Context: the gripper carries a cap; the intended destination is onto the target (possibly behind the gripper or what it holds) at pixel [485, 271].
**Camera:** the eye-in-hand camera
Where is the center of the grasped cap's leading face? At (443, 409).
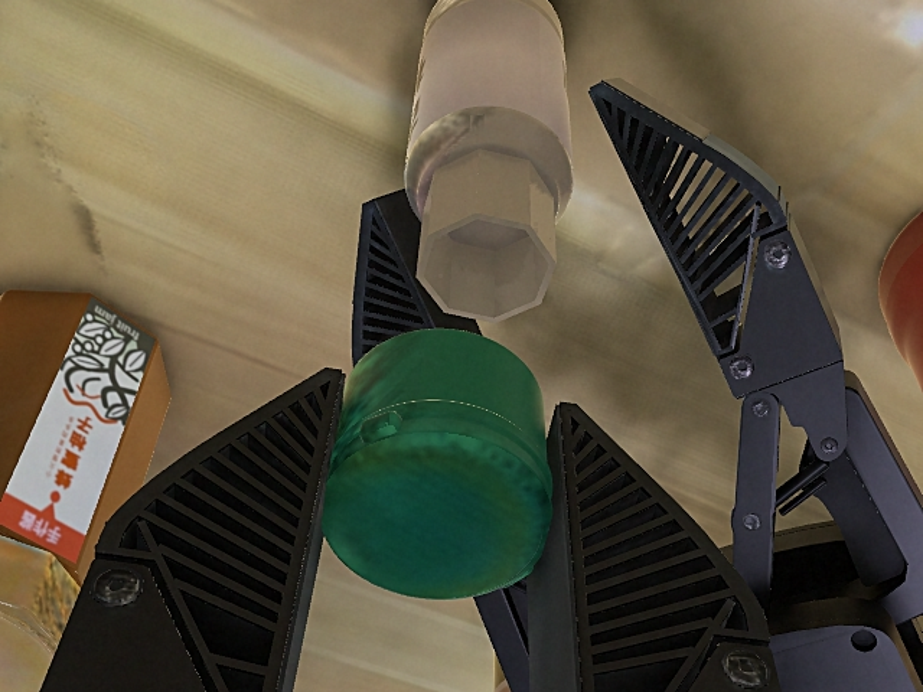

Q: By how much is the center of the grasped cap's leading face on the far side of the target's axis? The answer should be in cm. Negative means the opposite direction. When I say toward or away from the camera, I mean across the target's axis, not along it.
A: -0.62
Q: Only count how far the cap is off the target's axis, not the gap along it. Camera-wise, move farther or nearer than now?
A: Farther
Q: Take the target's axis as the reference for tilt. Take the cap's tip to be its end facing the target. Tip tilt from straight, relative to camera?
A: 6° away from the camera.
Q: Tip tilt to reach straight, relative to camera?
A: 6° toward the camera.
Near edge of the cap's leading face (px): (446, 326)
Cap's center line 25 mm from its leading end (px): (435, 519)
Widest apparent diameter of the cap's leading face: 202 px
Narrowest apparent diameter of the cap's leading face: 156 px
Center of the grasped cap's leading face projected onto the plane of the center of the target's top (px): (454, 244)
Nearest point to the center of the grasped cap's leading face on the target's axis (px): (480, 437)
